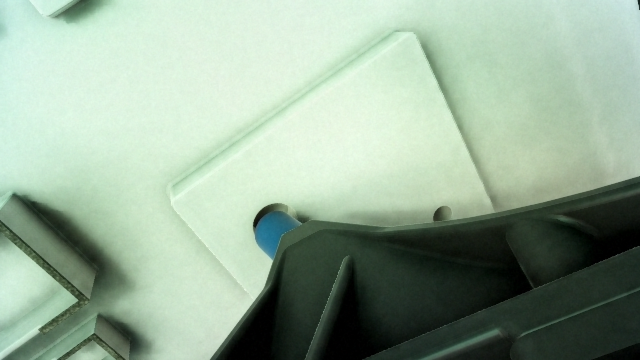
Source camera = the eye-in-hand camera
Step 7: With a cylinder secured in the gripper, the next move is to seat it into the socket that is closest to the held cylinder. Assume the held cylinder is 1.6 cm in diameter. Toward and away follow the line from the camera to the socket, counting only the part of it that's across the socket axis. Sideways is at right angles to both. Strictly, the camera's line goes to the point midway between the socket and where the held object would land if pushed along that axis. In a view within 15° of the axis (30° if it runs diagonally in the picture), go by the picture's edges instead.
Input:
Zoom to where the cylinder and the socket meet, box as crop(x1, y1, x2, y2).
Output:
crop(210, 180, 310, 280)
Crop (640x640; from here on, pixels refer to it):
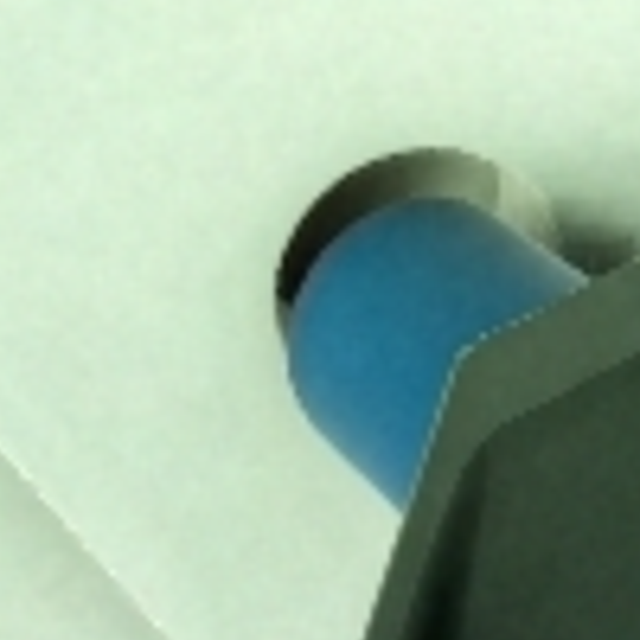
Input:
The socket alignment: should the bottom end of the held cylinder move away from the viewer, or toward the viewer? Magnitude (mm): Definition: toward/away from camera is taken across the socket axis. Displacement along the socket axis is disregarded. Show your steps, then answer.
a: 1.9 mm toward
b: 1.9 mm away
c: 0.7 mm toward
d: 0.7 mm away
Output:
Leading end at [416, 330], socket at [420, 286]
Gap along the axis ≈ 3.2 mm
Pushed straight in, it lands at [403, 308]
Its miss has a component of 10.5 px away from the viewer
Scale that way ≈ 15.28 px/mm
Offset = 10.5 / 15.28 = 0.7 mm
So: c
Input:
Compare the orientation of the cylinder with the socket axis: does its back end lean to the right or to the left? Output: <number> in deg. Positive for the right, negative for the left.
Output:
9
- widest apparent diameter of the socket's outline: 291 px
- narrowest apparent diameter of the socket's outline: 255 px
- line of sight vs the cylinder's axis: 28°
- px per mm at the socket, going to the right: 17.4
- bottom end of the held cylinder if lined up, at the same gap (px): [434, 307]
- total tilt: 10°
